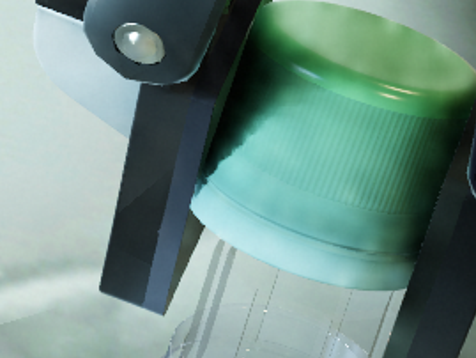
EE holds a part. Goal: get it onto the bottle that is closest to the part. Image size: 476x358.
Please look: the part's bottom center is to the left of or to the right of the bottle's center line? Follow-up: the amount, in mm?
left, 2 mm
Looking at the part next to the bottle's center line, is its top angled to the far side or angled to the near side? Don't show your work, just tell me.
far side
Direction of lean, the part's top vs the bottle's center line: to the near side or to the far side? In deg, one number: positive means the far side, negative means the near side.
10
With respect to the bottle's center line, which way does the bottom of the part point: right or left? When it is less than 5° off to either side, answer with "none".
none
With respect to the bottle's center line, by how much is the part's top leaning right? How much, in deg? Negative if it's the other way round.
1
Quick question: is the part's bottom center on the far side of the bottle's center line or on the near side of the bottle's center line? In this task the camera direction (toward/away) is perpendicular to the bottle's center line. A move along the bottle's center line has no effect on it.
far side
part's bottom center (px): x=307, y=232
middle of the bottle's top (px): x=314, y=262
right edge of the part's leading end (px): x=428, y=274
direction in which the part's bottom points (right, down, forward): [-0.31, 0.89, 0.33]
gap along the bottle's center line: 3 mm
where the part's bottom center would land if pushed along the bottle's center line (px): x=300, y=252
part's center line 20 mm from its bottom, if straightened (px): x=363, y=61
